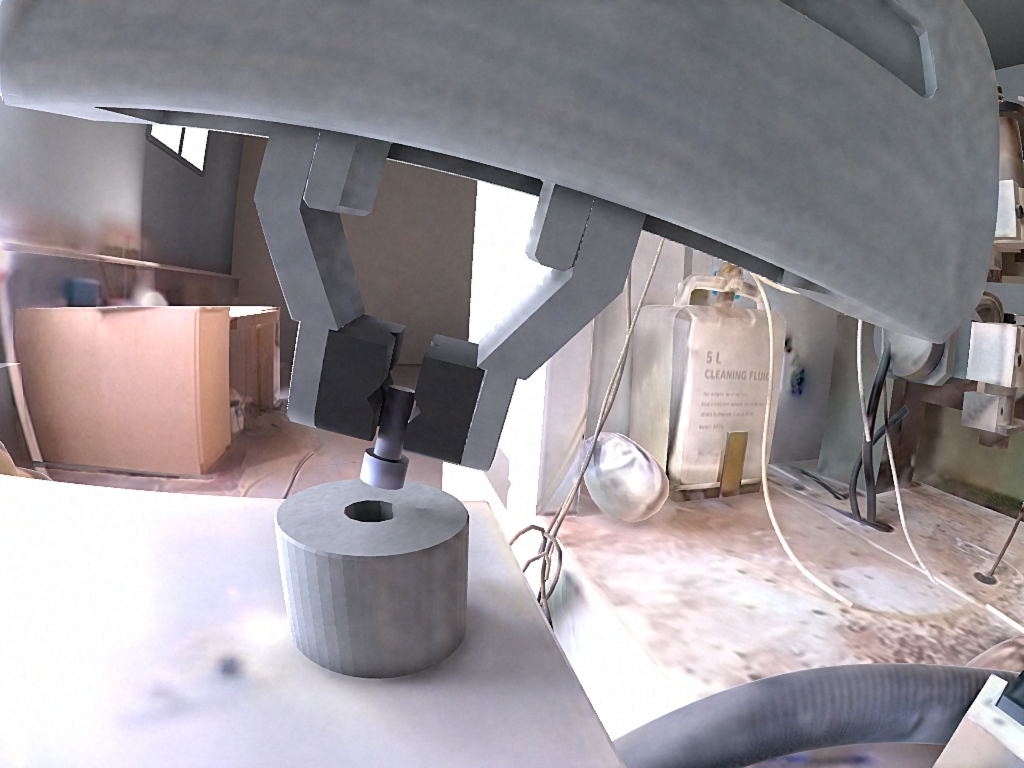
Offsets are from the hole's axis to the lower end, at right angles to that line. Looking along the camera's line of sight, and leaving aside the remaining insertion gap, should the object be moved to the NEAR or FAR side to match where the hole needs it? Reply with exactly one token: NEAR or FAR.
NEAR
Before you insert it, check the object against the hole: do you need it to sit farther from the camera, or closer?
Closer
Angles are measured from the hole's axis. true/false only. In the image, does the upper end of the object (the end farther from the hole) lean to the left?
false
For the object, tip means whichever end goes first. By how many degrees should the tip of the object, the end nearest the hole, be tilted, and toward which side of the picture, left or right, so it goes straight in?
13° to the right
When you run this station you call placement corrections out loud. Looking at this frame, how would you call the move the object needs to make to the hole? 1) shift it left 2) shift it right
1
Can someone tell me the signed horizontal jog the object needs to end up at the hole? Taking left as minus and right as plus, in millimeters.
-1.9 mm
